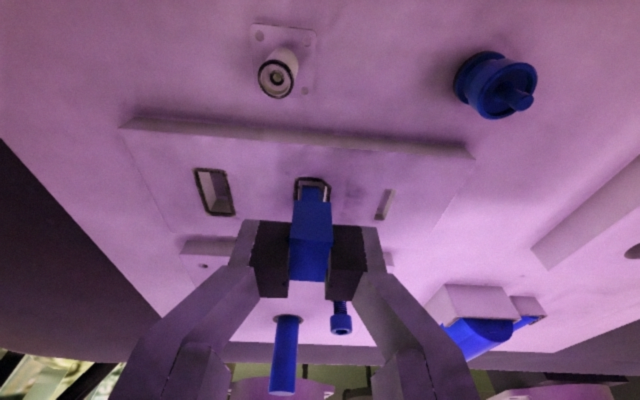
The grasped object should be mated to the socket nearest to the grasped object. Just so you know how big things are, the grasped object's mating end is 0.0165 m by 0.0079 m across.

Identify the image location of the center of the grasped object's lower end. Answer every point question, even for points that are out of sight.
(311, 202)
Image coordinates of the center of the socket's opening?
(311, 201)
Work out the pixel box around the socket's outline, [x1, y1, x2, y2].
[297, 180, 327, 219]
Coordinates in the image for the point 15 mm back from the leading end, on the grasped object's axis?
(309, 233)
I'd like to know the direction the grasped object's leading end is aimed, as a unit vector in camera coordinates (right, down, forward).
[0.00, -0.67, 0.74]
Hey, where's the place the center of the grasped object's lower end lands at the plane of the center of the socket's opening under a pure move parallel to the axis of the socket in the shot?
(311, 198)
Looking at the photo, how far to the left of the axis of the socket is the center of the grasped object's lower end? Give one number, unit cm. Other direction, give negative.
0.01
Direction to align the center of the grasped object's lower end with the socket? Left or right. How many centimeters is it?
0.01 cm right
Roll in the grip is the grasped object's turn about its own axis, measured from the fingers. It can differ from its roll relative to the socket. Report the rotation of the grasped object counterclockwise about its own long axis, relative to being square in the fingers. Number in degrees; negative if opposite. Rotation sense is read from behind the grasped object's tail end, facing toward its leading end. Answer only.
-1.2
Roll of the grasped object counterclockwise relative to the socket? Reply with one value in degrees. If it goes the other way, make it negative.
-0.3
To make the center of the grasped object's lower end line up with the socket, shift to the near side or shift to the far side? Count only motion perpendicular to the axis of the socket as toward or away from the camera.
Far side
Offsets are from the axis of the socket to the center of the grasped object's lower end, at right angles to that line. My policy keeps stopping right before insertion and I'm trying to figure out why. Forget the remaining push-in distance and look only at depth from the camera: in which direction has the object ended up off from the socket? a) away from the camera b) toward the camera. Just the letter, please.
b
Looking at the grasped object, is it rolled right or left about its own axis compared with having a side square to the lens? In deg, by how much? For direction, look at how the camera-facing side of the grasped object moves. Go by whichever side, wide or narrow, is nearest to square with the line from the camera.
2.3 degrees right
